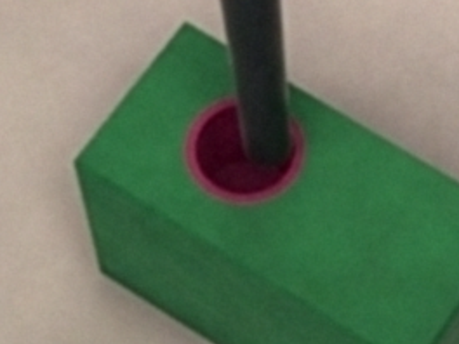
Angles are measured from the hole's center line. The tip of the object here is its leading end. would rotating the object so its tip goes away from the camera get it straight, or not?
yes
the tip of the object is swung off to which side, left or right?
right
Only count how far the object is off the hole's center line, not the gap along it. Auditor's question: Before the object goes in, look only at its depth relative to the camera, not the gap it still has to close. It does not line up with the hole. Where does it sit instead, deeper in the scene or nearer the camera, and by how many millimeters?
Nearer the camera, 1.2 mm
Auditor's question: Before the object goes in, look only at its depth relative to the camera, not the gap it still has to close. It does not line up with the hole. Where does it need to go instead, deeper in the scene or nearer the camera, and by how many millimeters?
Deeper in the scene, 1.2 mm
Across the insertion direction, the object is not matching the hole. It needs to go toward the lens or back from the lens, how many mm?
Back from the lens, 1.2 mm.
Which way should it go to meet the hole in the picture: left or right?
Left
